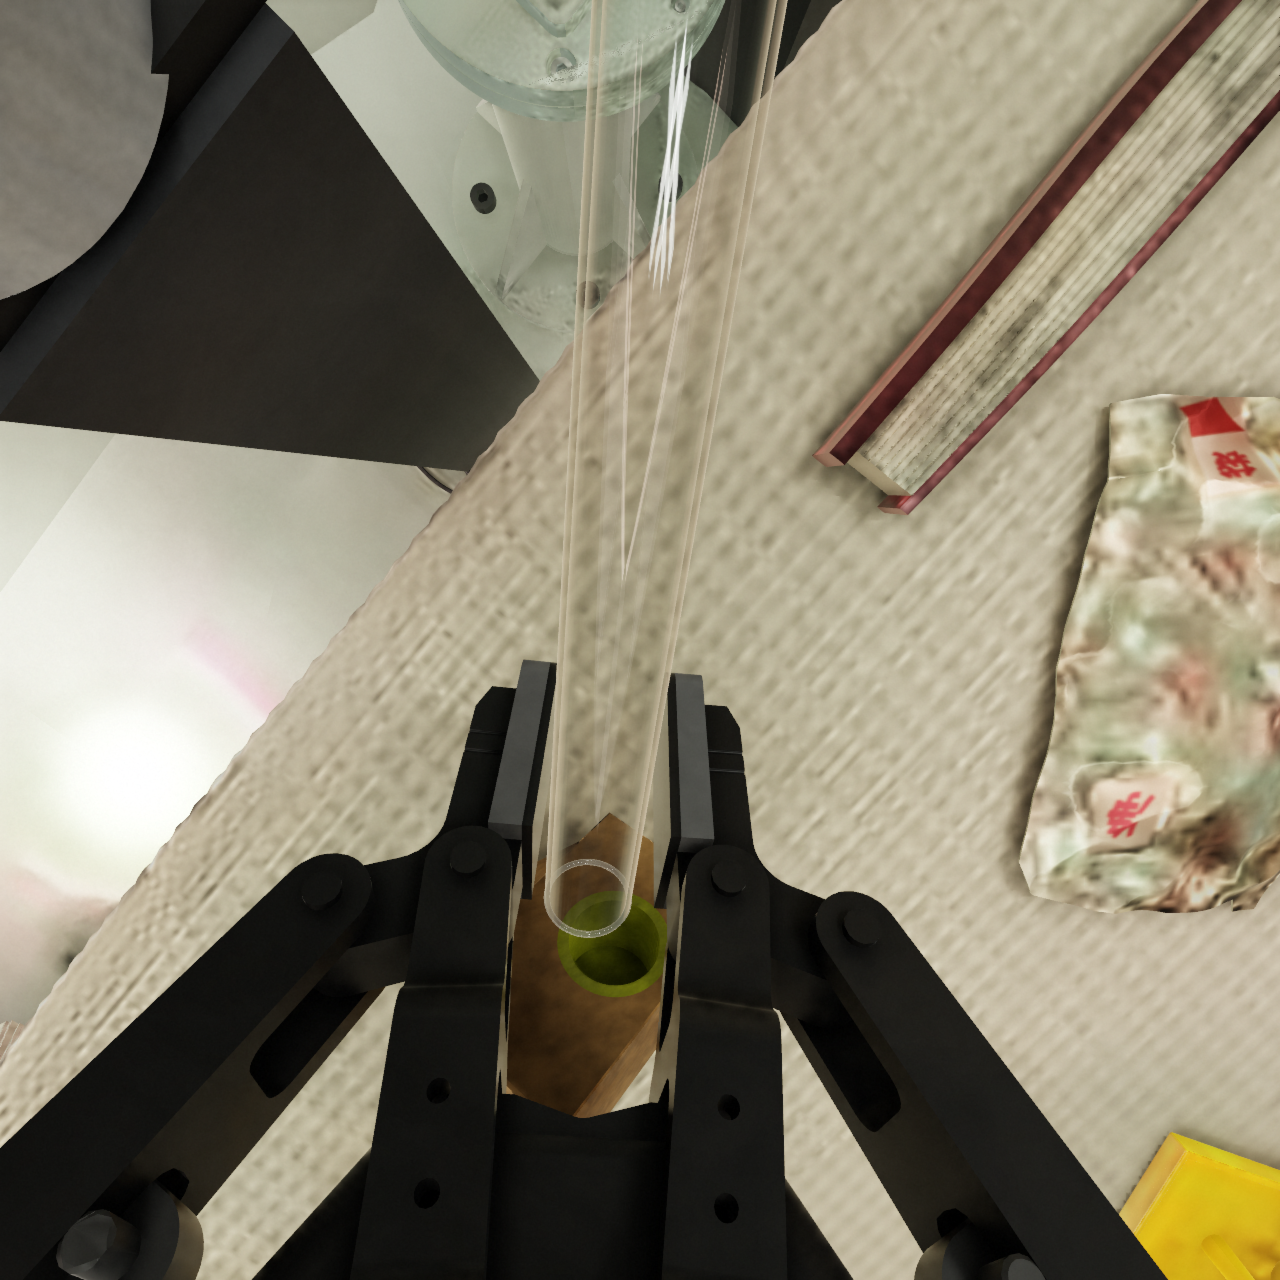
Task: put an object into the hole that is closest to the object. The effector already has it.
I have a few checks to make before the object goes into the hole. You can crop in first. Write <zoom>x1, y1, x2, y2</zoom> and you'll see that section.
<zoom>390, 650, 770, 1030</zoom>
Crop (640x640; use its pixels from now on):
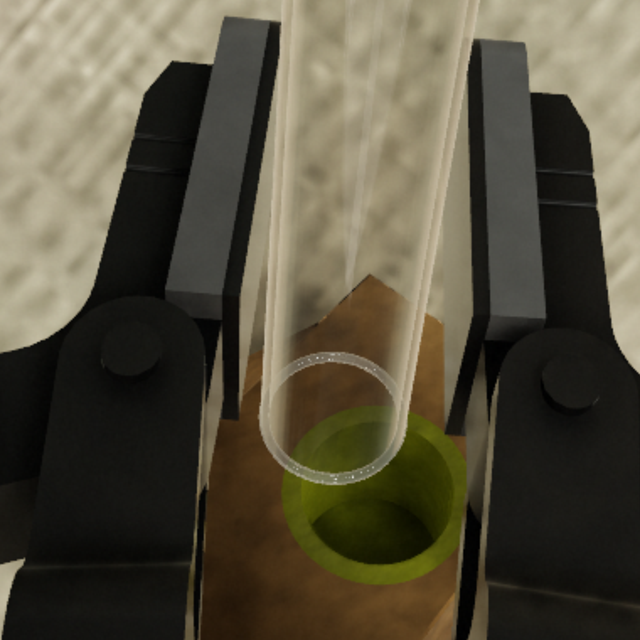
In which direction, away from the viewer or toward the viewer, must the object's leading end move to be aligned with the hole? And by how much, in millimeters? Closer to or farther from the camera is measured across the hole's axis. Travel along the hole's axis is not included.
5.2 mm toward
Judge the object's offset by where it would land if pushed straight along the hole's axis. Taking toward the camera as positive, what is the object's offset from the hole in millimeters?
-5.2 mm
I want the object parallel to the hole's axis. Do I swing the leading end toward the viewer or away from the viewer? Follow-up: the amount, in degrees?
0.5° away
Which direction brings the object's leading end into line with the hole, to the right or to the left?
Right
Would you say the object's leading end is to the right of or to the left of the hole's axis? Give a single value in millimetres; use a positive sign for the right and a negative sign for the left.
-7.2
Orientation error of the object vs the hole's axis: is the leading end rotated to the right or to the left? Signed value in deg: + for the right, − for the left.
-1.1
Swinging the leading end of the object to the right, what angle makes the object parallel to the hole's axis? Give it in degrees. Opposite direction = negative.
1.1
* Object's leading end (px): [333, 418]
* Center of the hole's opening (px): [378, 489]
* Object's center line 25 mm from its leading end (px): [346, 303]
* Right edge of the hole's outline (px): [454, 497]
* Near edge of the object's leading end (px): [325, 486]
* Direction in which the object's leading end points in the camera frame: [-0.11, 0.79, 0.61]
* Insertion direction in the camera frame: [-0.09, 0.78, 0.62]
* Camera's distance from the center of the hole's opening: 19.1 cm
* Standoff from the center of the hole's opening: 8.2 mm
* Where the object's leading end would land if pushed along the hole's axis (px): [330, 451]
